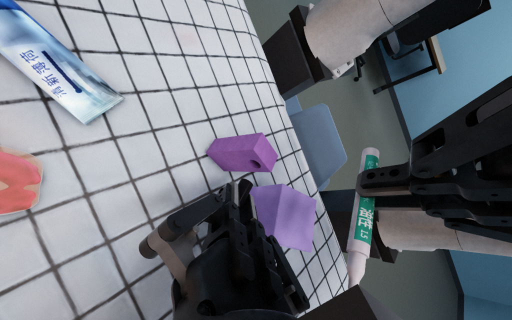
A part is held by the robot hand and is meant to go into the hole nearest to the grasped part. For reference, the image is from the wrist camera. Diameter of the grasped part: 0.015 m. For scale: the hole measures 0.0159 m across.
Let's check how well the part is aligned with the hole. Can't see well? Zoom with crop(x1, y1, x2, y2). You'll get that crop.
crop(190, 140, 290, 240)
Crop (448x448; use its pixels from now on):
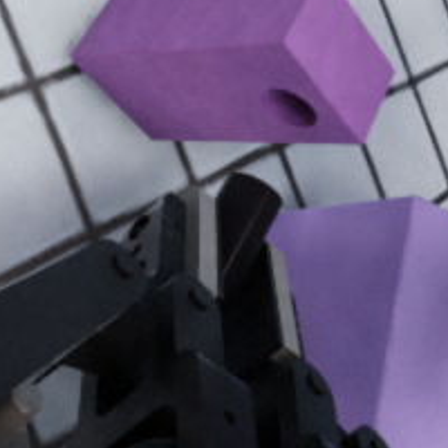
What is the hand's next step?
Shift the part 0.0017 m to the left and 0.0044 m further from the camera. Then push it straight in.
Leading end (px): (254, 189)
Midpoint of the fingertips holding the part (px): (209, 260)
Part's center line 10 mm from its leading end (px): (235, 225)
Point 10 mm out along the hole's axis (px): (272, 139)
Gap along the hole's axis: 0.0262 m
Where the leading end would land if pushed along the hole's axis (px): (297, 103)
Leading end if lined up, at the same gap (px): (245, 193)
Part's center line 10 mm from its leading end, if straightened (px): (236, 225)
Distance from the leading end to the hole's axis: 0.0047 m
